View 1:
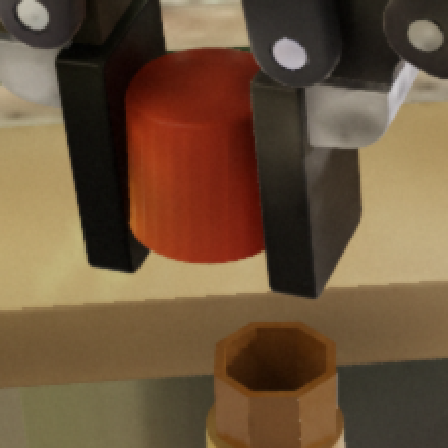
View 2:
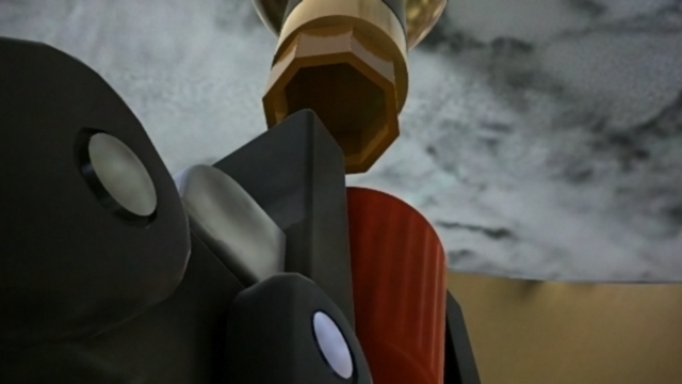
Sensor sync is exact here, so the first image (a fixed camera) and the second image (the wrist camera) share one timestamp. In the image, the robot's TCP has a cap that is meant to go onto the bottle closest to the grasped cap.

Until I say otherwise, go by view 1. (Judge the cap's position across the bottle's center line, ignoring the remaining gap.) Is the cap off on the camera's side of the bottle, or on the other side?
the other side

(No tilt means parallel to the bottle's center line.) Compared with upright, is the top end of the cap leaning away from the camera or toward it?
away

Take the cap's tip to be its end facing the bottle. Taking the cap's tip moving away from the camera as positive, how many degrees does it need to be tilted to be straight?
2.9°

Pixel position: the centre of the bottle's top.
(274, 358)

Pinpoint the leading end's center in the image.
(209, 219)

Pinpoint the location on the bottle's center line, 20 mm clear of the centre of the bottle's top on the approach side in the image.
(270, 247)

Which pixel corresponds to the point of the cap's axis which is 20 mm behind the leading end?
(203, 96)

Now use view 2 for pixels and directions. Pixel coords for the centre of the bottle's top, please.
(331, 118)

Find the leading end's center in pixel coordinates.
(349, 270)

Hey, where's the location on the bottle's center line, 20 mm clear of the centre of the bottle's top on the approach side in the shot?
(323, 190)

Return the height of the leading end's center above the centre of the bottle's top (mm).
20.1 mm

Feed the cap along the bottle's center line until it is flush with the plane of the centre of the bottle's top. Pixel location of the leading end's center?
(352, 188)

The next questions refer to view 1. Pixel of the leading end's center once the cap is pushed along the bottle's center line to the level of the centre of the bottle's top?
(215, 330)
